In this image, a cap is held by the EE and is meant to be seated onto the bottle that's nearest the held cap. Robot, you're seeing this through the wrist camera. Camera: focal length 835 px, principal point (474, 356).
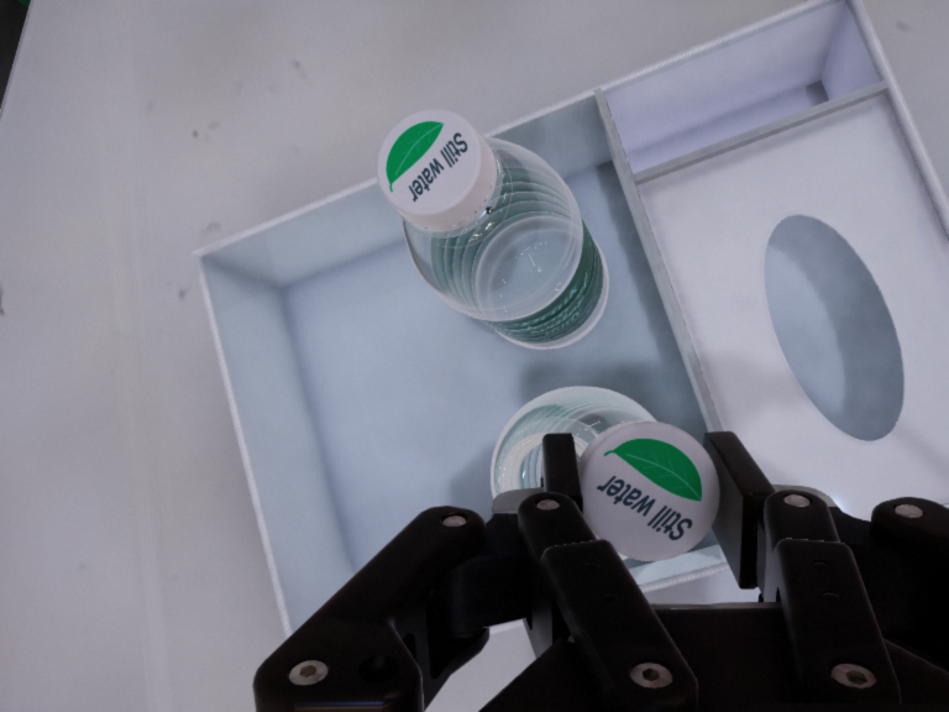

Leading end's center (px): (640, 487)
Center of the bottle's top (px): (546, 481)
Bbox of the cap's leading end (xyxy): [573, 420, 707, 555]
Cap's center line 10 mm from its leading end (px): (647, 489)
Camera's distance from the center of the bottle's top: 22.1 cm
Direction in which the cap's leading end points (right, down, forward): [0.04, 0.11, 0.99]
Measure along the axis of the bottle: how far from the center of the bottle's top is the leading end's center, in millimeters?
Unclear from nearly end-on: roughly 3 to 26 mm. A look from the side would help.
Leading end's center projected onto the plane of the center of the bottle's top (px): (641, 486)
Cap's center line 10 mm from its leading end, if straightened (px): (637, 489)
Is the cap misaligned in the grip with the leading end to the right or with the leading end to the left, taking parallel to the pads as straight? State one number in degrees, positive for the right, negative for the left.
-1
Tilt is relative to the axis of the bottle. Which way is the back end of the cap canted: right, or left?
It's canted right.
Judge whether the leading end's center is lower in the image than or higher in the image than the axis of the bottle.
Lower
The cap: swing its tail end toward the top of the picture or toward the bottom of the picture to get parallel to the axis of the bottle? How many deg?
Up, 1 deg
